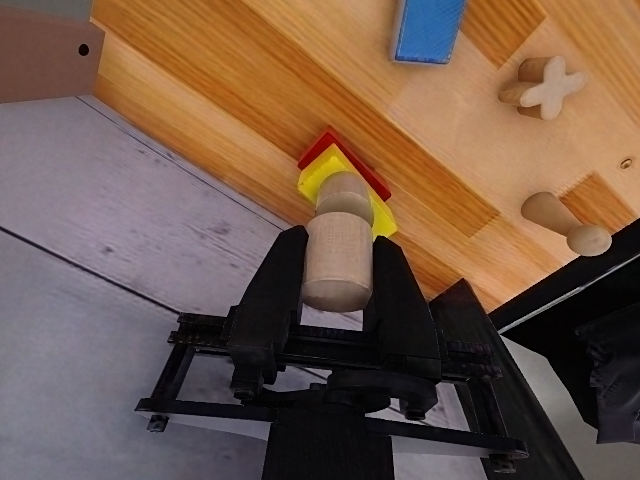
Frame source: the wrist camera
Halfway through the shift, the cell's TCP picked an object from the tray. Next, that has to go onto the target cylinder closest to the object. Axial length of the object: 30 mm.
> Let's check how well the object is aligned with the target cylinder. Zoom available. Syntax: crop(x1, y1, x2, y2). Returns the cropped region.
crop(270, 130, 450, 310)
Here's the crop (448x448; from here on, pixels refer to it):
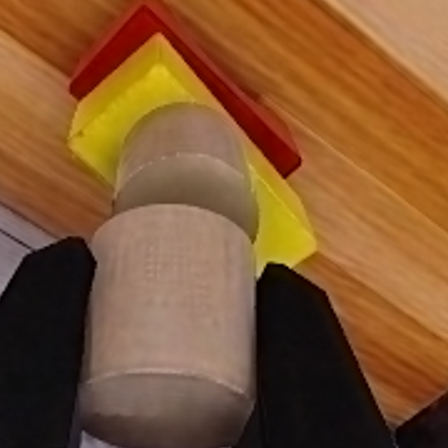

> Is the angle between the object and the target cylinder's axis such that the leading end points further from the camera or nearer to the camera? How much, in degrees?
21° nearer

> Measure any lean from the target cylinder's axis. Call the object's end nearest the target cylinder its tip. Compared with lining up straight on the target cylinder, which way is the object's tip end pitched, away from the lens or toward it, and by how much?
Toward the lens, 21°

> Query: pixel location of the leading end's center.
[171, 258]

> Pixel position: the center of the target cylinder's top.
[185, 223]

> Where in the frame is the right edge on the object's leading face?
[255, 259]

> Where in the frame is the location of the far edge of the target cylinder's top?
[186, 285]

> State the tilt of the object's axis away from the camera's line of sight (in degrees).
52

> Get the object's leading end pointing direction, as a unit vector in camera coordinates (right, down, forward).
[0.08, -0.80, 0.59]

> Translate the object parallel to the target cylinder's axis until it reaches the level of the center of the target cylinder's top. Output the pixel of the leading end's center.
[170, 223]
